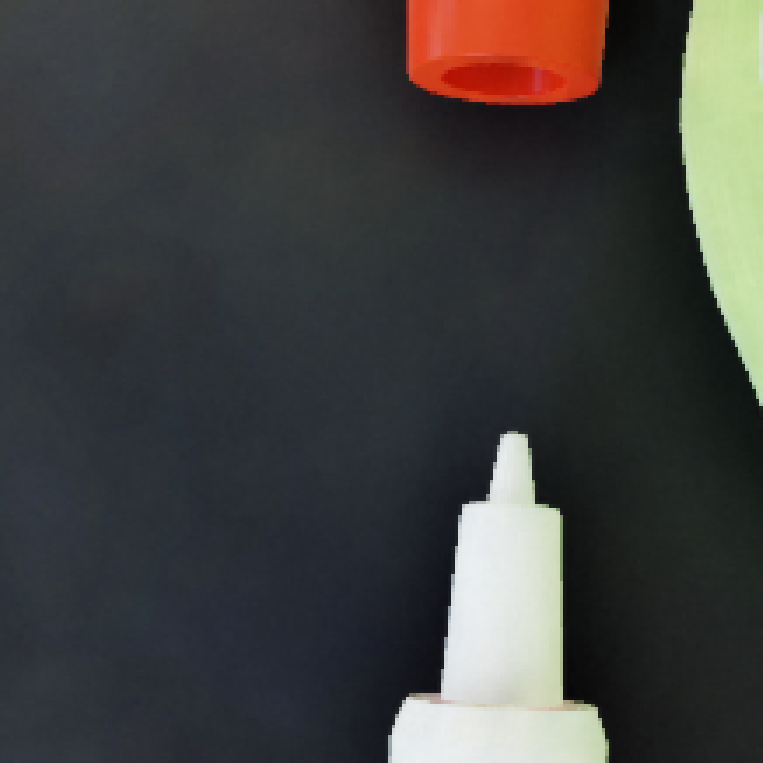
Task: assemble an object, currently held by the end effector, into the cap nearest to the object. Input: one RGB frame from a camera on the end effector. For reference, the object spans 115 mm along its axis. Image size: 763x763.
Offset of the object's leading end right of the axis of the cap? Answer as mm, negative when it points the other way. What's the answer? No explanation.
2
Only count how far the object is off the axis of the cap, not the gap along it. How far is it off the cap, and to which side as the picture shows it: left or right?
2 mm to the right
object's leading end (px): (515, 434)
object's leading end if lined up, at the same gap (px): (487, 433)
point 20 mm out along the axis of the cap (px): (493, 306)
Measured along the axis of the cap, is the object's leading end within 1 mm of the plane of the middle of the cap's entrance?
no
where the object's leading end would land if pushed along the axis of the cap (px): (532, 74)
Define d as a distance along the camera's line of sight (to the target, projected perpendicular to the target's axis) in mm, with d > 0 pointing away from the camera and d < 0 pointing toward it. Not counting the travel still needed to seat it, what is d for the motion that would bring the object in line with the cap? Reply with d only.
2
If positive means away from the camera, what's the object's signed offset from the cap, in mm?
-2 mm
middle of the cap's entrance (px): (504, 80)
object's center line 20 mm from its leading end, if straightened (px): (502, 672)
